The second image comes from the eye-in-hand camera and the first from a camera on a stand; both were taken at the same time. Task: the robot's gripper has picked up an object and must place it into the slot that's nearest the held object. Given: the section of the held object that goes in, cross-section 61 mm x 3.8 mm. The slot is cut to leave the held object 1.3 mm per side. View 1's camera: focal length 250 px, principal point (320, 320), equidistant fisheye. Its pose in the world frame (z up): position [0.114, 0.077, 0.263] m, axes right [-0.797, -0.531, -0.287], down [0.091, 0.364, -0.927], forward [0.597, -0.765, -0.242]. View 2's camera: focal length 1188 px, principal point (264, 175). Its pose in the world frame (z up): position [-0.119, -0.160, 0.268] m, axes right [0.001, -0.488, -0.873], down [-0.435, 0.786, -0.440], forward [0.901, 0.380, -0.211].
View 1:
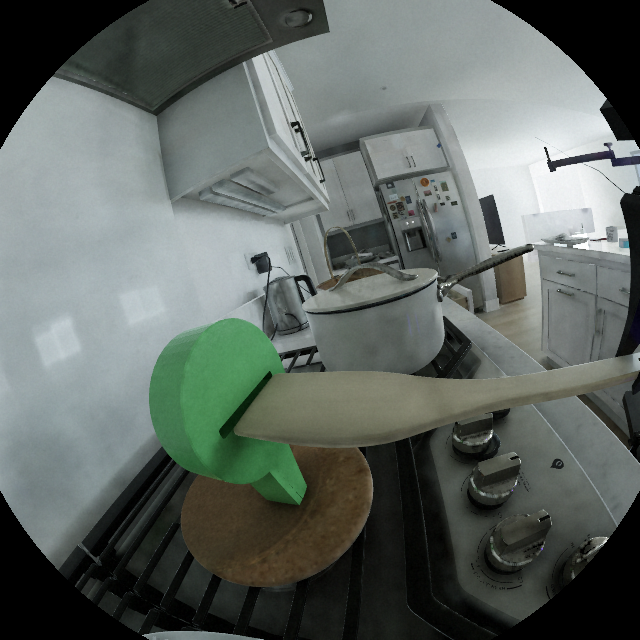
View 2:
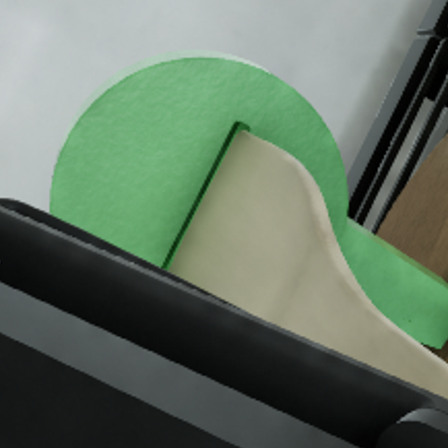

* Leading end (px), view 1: (254, 399)
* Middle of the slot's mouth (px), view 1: (249, 400)
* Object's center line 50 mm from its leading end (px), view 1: (339, 404)
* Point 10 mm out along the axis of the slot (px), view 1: (263, 400)
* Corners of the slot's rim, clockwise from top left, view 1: (270, 370), (273, 377), (223, 440), (217, 431)
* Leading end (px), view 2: (201, 209)
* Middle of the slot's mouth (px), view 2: (201, 207)
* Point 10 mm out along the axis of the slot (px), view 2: (204, 213)
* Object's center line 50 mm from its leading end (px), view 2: (245, 249)
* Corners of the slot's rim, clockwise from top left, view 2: (235, 118), (252, 127), (168, 294), (151, 286)
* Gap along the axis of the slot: 4.3 mm
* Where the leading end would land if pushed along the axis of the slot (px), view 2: (200, 206)
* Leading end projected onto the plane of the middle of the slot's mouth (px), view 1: (249, 400)

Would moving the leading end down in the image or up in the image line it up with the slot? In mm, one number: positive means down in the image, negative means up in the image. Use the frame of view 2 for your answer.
0.3

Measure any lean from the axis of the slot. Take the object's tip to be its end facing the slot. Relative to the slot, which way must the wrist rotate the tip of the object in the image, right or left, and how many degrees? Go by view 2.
Right, 10 degrees

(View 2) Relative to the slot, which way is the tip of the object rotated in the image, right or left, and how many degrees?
Left, 10 degrees

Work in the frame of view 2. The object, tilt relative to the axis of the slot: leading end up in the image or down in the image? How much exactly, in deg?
Up, 2°

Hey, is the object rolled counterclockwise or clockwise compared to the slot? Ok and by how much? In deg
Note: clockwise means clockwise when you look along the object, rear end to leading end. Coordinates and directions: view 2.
Clockwise, 1°

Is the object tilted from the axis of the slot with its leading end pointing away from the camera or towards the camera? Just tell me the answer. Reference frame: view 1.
Towards

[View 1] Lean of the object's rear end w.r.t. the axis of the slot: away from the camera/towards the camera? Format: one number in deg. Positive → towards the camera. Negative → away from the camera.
-8
